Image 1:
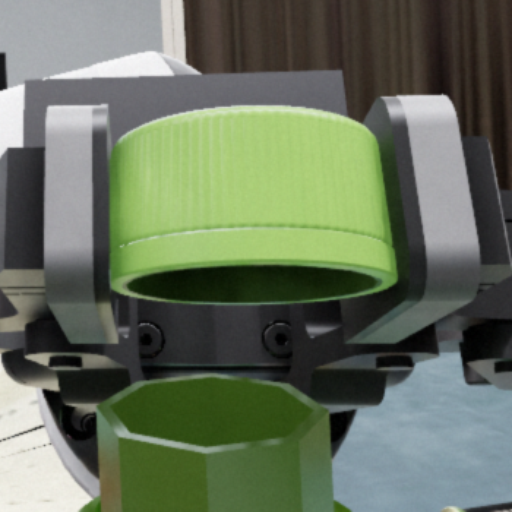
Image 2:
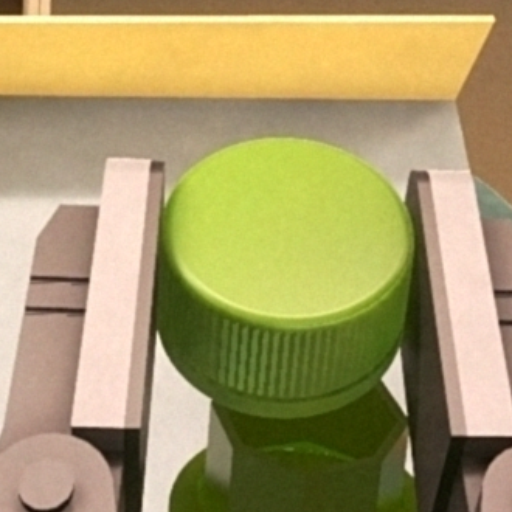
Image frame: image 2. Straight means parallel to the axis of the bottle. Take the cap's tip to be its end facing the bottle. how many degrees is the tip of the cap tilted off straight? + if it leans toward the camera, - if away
-21°

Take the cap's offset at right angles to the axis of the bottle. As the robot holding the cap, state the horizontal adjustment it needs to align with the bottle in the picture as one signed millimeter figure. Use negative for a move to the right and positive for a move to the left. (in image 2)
-4.9 mm

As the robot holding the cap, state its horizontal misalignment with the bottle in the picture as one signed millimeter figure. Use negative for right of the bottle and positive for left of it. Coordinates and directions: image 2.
+4.9 mm

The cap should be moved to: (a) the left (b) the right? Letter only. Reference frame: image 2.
b
